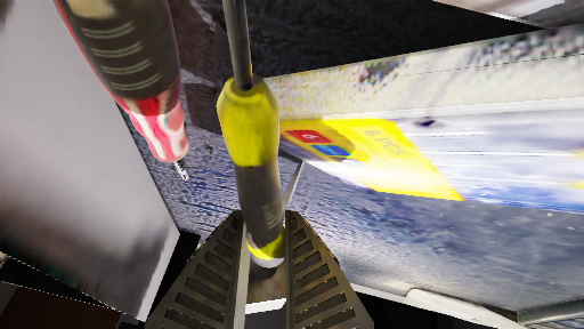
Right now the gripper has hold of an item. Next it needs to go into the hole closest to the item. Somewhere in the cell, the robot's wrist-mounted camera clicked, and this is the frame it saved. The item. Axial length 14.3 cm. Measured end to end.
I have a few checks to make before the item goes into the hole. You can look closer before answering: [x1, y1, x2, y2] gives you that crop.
[220, 200, 340, 320]
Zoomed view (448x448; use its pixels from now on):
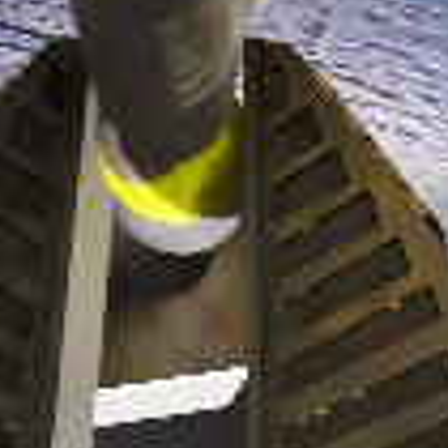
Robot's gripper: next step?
Swing the item's tail end 5° right, pivoting on its leading end. Shift the item 3.6 mm left and 2.4 mm down in the image. Then push it straight in.
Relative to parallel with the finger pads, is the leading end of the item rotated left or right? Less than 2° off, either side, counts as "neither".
neither
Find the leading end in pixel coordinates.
(179, 191)
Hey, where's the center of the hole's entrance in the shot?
(143, 226)
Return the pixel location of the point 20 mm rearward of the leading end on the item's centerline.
(171, 130)
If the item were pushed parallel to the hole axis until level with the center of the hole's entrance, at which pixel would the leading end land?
(176, 206)
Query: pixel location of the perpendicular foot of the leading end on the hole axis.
(145, 212)
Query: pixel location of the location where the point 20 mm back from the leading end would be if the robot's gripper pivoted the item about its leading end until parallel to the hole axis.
(190, 135)
